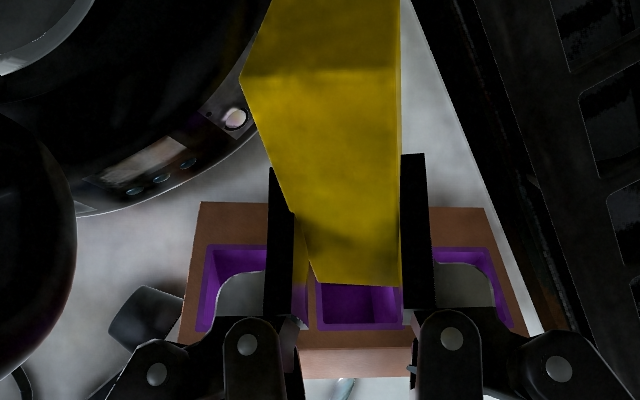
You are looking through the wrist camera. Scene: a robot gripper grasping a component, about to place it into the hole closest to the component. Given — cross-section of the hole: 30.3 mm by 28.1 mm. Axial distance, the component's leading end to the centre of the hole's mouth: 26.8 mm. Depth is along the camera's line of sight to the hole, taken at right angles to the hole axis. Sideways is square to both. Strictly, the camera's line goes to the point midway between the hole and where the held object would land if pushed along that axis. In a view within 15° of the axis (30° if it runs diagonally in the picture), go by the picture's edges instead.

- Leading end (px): (361,246)
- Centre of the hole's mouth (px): (357,285)
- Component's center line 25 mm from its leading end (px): (353,201)
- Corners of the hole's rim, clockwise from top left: (319,250), (386,251), (398,323), (323,323)
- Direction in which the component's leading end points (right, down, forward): [0.17, 0.61, 0.78]
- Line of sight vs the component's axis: 31°
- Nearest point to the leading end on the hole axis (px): (371,250)
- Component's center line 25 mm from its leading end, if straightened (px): (377,202)
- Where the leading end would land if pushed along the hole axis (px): (348,281)
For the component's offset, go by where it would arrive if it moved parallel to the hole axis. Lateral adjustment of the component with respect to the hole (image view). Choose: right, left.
Right
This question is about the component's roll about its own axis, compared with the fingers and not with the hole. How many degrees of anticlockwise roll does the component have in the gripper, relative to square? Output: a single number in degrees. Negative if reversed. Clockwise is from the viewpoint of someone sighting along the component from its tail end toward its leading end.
-6
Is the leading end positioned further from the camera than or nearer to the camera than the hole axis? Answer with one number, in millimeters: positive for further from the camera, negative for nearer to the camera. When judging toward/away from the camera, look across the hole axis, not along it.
0
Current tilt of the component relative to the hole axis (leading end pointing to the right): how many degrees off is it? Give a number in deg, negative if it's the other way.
15
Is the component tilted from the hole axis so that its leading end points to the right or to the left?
Right
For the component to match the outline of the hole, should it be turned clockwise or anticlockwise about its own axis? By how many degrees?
11° anticlockwise
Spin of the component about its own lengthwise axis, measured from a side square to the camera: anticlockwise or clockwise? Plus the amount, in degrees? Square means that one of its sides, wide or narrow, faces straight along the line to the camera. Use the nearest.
13° clockwise
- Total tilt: 16°
